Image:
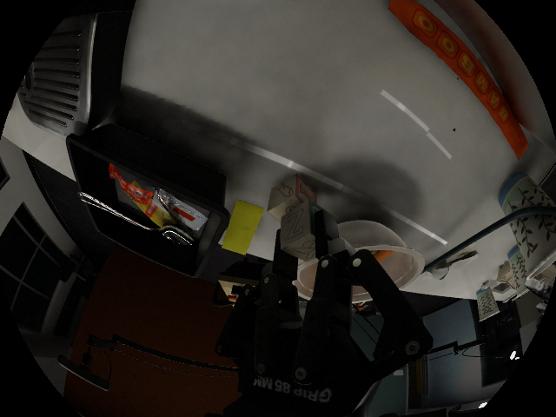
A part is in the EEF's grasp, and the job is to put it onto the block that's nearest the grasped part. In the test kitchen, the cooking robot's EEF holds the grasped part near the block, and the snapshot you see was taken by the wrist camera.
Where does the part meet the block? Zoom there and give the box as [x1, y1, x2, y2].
[240, 140, 370, 270]
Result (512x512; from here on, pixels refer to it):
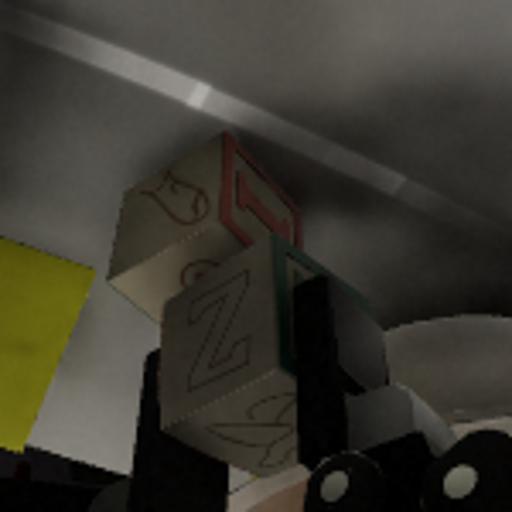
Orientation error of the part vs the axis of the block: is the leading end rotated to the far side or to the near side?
near side
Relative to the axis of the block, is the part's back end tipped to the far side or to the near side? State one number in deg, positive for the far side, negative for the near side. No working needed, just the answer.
4
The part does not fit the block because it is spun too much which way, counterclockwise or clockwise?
counterclockwise
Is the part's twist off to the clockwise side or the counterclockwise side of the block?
counterclockwise
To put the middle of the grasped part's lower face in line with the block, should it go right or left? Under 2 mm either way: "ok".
left
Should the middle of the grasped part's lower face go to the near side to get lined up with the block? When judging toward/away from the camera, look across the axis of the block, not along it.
no
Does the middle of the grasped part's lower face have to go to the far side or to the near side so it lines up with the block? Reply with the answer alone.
far side
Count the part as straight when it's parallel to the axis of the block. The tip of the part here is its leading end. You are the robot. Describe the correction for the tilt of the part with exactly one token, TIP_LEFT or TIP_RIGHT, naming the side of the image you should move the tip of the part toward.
TIP_RIGHT
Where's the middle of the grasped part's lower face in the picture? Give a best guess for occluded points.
[266, 301]
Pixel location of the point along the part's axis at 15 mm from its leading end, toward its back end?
[269, 364]
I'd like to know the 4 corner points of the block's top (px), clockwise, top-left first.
[104, 282], [220, 218], [307, 304], [194, 355]
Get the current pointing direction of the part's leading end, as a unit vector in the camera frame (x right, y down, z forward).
[0.06, -0.77, 0.64]
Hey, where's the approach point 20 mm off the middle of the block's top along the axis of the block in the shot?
[200, 370]
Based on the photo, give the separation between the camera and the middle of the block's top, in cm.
16.2 cm
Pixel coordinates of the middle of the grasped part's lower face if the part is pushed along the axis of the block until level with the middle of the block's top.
[266, 285]
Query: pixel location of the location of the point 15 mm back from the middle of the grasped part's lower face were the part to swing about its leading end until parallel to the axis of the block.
[266, 360]
